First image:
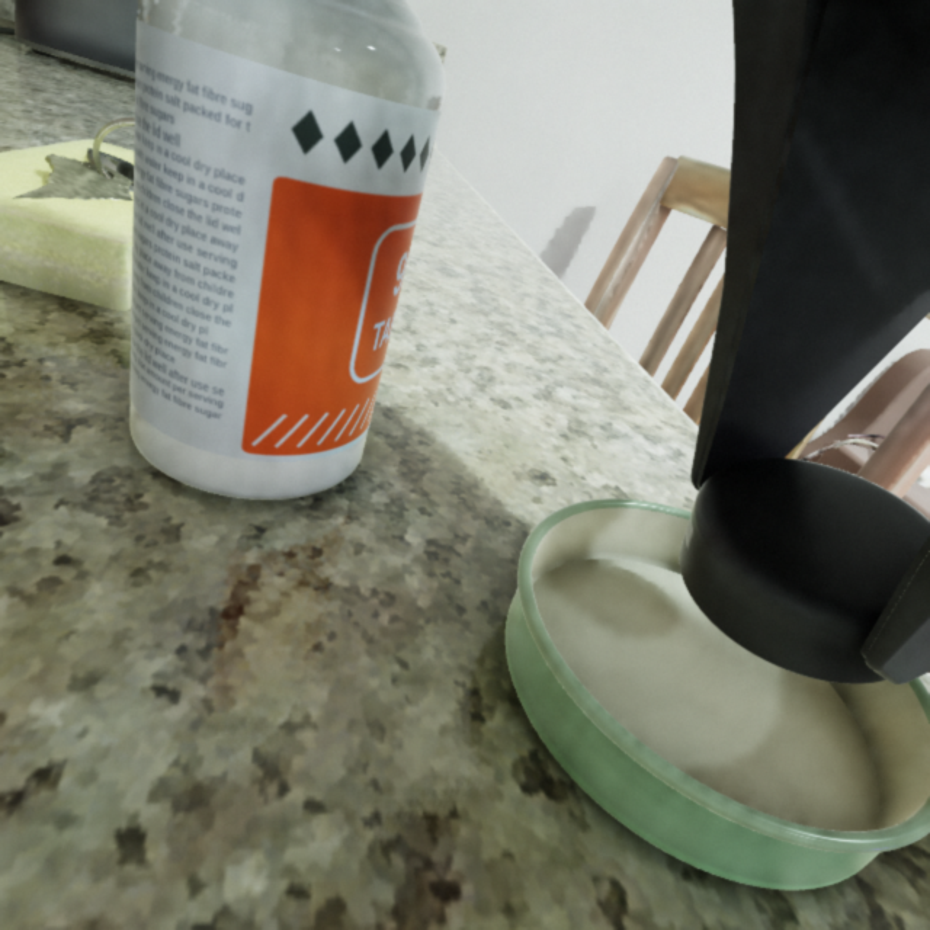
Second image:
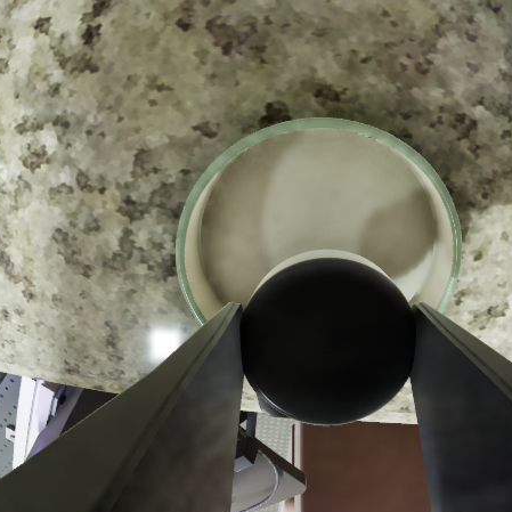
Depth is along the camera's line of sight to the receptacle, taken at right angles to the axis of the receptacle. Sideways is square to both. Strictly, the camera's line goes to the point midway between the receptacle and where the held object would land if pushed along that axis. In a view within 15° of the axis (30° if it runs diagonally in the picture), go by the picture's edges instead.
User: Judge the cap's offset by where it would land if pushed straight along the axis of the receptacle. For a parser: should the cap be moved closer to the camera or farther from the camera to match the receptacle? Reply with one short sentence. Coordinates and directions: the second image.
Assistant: It should be moved closer to the camera.
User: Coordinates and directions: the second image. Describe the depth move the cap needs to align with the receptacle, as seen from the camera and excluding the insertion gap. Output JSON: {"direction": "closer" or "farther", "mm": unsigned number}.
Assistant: {"direction": "closer", "mm": 13}
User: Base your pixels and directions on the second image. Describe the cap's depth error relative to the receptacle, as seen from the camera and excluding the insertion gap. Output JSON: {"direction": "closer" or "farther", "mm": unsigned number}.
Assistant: {"direction": "farther", "mm": 13}
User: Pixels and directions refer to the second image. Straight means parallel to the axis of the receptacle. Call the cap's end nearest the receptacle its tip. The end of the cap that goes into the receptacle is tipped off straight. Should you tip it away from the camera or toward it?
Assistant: toward
